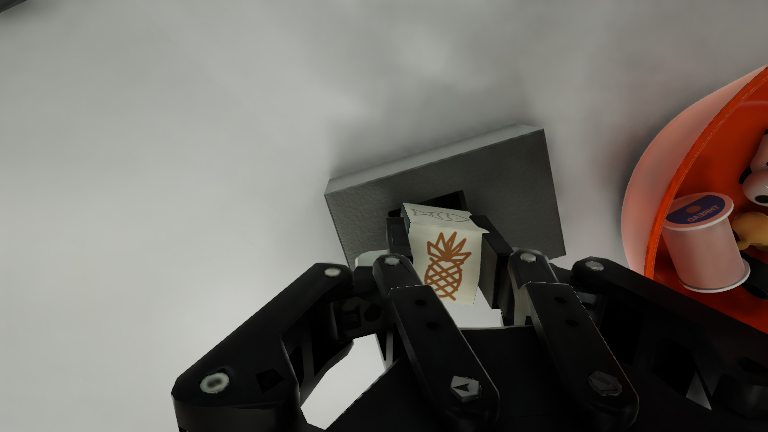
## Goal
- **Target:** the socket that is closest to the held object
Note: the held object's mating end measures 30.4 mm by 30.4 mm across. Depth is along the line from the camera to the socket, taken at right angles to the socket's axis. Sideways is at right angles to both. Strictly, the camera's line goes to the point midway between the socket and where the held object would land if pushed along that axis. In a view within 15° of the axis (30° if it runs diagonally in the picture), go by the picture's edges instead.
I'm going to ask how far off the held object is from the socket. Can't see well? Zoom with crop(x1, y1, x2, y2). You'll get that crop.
crop(320, 150, 490, 320)
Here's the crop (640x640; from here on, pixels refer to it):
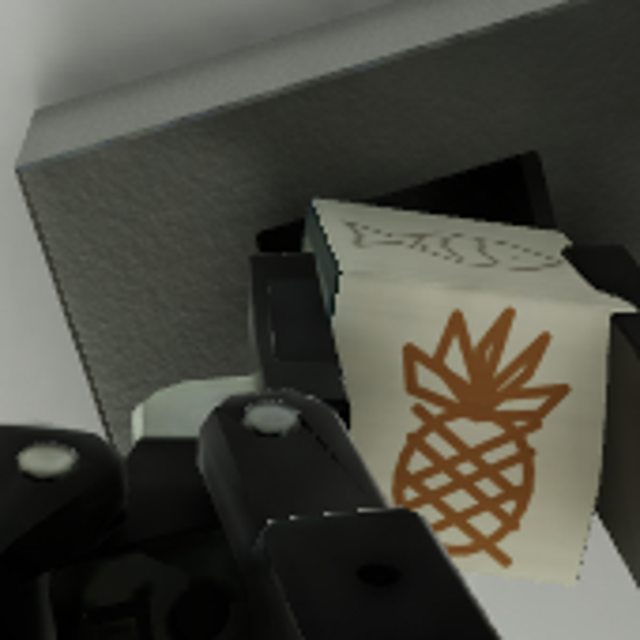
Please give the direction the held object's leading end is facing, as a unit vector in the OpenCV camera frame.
[-0.06, -0.26, 0.96]
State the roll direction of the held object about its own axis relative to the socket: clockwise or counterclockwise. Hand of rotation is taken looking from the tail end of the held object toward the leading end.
clockwise
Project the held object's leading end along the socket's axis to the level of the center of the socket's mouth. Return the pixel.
(412, 333)
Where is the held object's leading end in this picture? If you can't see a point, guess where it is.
(413, 336)
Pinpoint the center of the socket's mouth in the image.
(431, 326)
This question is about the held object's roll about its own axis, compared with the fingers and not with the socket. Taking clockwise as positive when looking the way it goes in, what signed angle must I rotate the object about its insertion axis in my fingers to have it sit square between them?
-7.9°
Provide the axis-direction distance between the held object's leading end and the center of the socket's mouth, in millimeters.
1 mm
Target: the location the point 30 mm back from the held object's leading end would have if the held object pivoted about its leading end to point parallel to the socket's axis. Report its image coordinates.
(462, 435)
